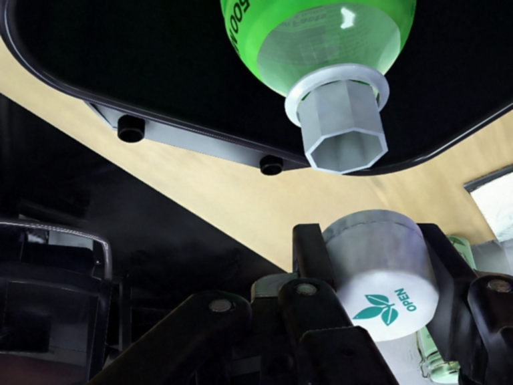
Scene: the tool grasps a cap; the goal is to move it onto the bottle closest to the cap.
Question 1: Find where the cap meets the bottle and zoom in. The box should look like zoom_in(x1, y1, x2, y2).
zoom_in(200, 50, 500, 350)
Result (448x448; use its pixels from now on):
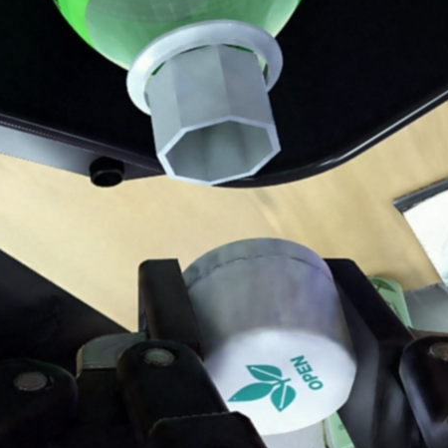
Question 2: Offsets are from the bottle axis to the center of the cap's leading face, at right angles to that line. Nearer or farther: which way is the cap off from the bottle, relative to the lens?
Farther
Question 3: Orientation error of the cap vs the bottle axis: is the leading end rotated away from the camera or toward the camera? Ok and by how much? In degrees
Away, 19°
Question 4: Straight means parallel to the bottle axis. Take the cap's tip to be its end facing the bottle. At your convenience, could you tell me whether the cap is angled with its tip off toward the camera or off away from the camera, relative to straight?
Away
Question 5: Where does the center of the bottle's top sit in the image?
(219, 152)
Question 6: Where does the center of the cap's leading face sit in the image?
(251, 294)
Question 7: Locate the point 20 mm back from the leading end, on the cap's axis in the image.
(269, 382)
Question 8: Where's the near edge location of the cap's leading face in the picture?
(239, 238)
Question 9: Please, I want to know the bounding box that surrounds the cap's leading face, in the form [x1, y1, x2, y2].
[171, 236, 332, 346]
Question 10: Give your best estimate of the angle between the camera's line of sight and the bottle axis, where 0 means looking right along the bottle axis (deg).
58°
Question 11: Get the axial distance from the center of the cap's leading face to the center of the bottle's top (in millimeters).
28.5 mm
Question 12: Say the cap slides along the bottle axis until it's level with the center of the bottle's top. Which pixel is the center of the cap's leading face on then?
(225, 164)
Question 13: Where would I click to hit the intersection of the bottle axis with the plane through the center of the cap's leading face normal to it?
(244, 285)
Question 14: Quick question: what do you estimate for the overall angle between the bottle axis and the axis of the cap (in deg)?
19°
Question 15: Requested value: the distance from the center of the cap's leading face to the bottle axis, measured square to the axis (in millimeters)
5.0 mm
